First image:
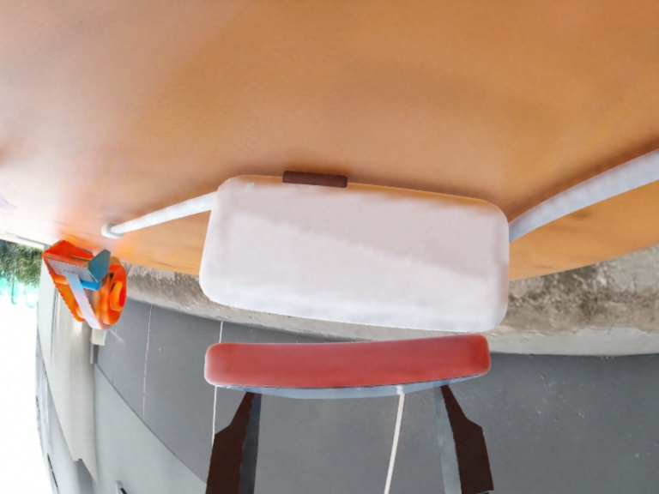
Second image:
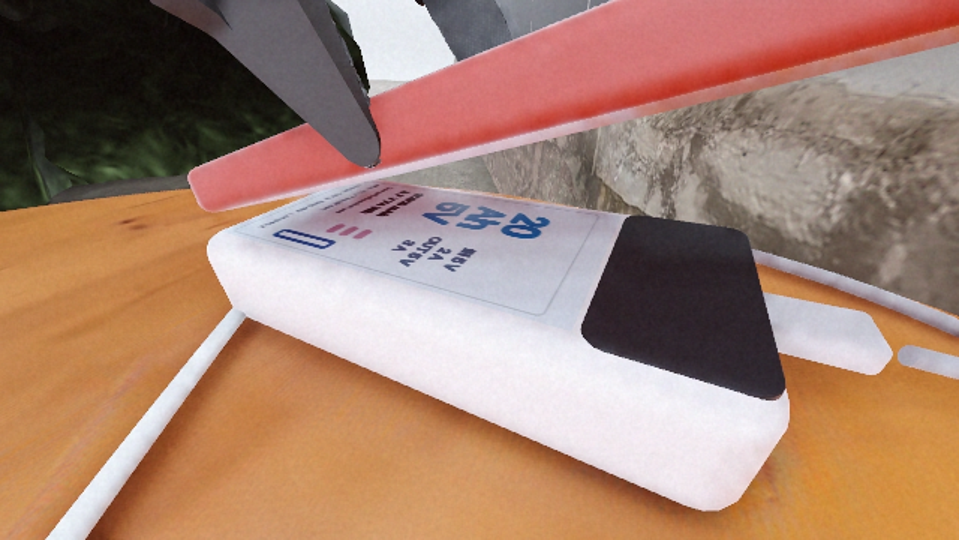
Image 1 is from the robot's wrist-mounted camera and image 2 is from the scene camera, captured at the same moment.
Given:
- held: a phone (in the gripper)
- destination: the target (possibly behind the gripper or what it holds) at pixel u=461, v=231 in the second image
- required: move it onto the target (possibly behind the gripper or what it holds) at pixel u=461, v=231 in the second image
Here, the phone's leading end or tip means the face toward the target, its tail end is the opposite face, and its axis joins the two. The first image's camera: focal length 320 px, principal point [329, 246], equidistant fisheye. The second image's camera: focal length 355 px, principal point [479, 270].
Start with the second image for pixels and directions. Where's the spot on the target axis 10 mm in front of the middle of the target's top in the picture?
[458, 198]
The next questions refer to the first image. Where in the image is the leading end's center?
[346, 373]
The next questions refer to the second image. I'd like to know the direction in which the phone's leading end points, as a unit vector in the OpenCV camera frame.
[0.21, 0.94, 0.29]
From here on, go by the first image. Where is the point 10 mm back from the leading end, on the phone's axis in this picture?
[347, 393]
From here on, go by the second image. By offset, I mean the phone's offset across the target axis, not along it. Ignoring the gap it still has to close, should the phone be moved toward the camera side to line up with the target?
No
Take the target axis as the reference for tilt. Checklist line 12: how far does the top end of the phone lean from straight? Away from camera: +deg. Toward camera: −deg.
14°
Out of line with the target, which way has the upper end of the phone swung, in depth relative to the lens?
Away from the lens
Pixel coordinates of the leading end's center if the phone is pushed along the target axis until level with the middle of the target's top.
[538, 240]
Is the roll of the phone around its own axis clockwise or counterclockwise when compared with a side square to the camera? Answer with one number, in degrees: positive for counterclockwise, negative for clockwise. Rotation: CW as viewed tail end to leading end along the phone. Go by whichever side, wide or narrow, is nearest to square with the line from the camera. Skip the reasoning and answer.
-18
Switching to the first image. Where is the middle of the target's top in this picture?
[346, 319]
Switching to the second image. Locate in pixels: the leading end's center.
[543, 137]
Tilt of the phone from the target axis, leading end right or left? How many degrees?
11° right
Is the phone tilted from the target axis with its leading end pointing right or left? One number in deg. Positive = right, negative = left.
11
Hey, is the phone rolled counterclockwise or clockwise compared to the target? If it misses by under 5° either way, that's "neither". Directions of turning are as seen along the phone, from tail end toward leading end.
neither
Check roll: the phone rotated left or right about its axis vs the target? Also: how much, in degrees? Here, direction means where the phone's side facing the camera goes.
1° right
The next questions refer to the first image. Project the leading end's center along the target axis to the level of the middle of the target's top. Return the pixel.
[353, 319]
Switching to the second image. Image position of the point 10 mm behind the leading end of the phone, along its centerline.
[536, 90]
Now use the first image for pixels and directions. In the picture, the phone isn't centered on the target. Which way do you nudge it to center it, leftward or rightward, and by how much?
Leftward, 3 mm
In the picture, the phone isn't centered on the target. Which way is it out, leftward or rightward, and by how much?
Rightward, 3 mm
